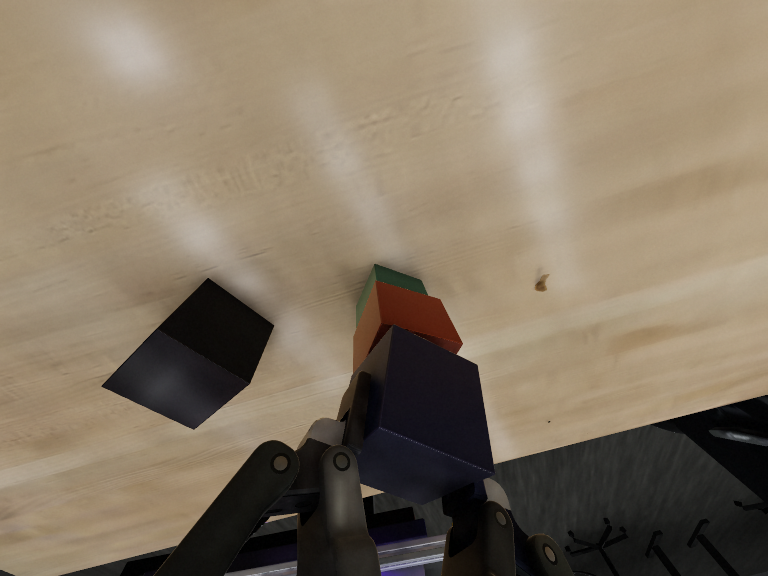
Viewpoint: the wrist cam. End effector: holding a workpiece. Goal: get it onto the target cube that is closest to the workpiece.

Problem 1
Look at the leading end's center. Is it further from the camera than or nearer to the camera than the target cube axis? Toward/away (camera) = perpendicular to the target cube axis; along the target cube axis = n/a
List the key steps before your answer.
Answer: Leading end at [410, 370], target cube at [406, 367]
Gap along the axis ≈ 9.4 mm
Pushed straight on, it lands at [407, 358]
Its miss has a component of 8.6 px nearer to the camera
Scale that way ≈ 1.3 px/mm
Offset = 8.6 / 1.3 = 6.6 mm
=> nearer
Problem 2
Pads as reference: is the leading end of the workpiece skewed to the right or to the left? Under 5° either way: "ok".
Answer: ok
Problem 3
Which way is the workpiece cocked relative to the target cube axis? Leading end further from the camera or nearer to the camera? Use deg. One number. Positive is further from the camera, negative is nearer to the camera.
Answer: -6
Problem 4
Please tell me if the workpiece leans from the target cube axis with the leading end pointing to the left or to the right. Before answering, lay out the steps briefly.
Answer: Leading end at [410, 370]
50 mm back along its center line: [403, 472]
If it were straight, that would be at [433, 464]
The difference has a component of 31.4 px to the left
At about 2.55 px/mm, that's 31.4 / 2.55 = 12.3 mm
Its tail end leans asin(12.3 / 50) = 14° that way, so its leading end points to the right
=> right
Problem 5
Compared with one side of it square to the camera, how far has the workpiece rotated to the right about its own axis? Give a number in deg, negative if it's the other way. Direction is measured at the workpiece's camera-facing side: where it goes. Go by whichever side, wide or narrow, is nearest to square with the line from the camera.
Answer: 29
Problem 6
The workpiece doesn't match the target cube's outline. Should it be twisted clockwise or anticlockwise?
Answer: anticlockwise
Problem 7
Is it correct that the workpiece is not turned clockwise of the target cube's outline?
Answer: No
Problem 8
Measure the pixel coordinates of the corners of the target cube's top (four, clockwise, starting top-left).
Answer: [381, 322], [464, 343], [427, 403], [351, 389]
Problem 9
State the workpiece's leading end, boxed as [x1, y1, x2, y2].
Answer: [351, 323, 478, 406]
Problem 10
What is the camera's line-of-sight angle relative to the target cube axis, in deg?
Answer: 45°
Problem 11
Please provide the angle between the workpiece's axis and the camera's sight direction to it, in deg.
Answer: 53°
